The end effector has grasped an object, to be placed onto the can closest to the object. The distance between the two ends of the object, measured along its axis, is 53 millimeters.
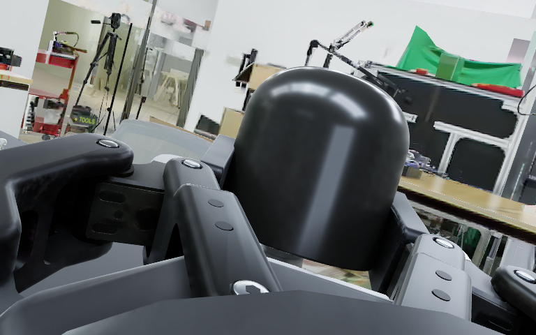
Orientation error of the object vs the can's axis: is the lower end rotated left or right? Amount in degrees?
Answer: left, 1 deg
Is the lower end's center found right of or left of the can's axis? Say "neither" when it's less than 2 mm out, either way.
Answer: right
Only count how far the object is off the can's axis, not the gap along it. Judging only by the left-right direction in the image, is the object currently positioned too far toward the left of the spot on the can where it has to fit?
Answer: No
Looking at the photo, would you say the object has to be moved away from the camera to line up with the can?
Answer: Yes
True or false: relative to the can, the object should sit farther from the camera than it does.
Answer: True
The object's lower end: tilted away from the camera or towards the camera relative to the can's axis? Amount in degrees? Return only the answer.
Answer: towards, 8 deg
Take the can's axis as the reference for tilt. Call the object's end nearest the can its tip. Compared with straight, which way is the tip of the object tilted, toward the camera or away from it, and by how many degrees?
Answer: Toward the camera, 8°
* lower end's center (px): (290, 240)
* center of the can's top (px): (279, 249)
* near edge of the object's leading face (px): (287, 253)
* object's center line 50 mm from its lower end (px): (339, 88)
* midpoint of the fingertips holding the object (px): (301, 191)
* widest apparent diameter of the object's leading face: 170 px
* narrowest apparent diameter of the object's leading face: 24 px
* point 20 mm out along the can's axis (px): (296, 191)
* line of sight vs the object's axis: 82 deg
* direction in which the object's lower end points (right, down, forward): [-0.30, 0.95, 0.01]
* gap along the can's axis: 5.0 mm
